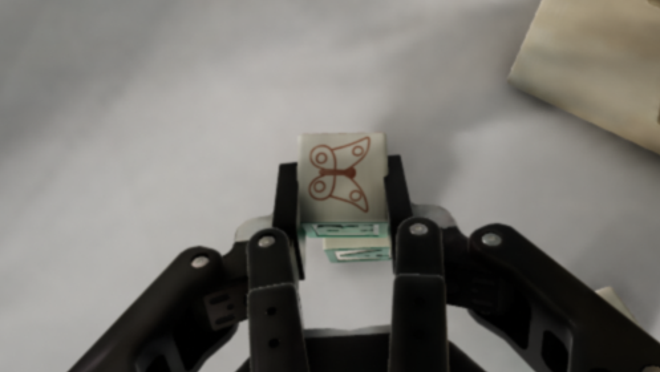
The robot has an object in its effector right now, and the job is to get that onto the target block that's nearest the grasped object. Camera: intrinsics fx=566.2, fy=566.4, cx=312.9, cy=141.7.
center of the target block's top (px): (360,207)
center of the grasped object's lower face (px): (347,197)
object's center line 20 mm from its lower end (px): (344,183)
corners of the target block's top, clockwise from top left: (319,170), (397,165), (404,246), (322,250)
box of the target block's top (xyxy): [319, 165, 404, 250]
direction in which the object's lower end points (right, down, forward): [0.10, 0.33, 0.94]
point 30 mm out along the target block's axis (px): (357,184)

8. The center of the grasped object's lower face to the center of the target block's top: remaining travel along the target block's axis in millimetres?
Can't tell exactly from nearly end-on: probably 0 to 6 mm. A look from the side would help.
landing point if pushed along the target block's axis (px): (347,198)
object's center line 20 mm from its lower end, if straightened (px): (343,181)

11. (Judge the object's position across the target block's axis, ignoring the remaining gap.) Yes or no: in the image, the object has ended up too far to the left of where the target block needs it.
Yes

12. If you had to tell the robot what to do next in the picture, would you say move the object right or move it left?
I'd say move it right.

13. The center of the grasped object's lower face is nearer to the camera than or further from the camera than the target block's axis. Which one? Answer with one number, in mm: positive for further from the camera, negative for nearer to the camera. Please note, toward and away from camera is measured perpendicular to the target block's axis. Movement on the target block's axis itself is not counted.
4.4

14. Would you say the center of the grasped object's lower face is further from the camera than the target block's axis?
yes

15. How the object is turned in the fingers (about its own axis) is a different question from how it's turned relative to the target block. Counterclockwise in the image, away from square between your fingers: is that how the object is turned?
No

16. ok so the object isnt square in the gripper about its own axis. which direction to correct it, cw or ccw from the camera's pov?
ccw

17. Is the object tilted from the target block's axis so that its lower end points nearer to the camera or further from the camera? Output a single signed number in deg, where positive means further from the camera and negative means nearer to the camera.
2

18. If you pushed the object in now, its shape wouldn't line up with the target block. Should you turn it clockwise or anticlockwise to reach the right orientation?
Turn it anticlockwise.

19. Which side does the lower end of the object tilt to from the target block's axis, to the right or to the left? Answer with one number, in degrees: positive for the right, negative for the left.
0
